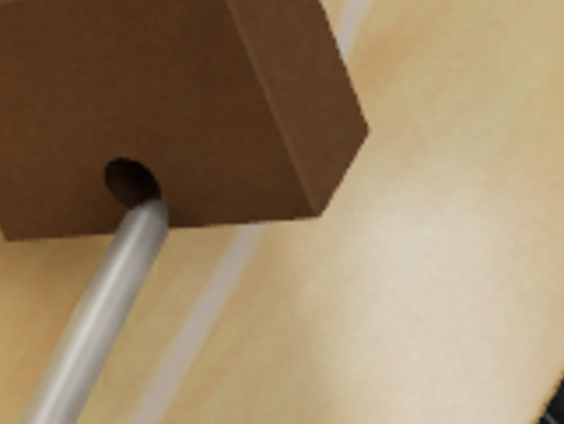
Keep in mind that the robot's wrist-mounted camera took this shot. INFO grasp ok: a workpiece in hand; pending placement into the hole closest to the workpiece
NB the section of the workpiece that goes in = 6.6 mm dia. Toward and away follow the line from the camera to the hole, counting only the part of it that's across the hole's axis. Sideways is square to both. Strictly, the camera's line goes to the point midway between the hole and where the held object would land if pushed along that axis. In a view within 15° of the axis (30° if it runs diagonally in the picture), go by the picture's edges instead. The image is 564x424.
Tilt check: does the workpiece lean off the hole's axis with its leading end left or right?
left

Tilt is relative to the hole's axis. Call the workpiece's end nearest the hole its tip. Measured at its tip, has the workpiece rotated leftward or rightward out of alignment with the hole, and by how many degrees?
Leftward, 7°

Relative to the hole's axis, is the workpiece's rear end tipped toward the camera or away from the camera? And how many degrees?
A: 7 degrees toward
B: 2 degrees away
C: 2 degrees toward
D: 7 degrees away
D

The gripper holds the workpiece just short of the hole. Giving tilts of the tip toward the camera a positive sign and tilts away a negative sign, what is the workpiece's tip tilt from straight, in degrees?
+7°

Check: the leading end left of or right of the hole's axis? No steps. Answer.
right

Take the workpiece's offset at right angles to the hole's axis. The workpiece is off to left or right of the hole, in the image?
Right
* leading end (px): (156, 205)
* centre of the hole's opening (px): (131, 184)
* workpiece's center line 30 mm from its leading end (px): (64, 378)
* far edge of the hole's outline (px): (119, 202)
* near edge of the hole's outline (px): (145, 166)
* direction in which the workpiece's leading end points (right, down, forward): [0.42, -0.72, 0.55]
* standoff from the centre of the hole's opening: 0.9 mm
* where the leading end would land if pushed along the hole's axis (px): (159, 201)
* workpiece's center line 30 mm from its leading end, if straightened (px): (52, 350)
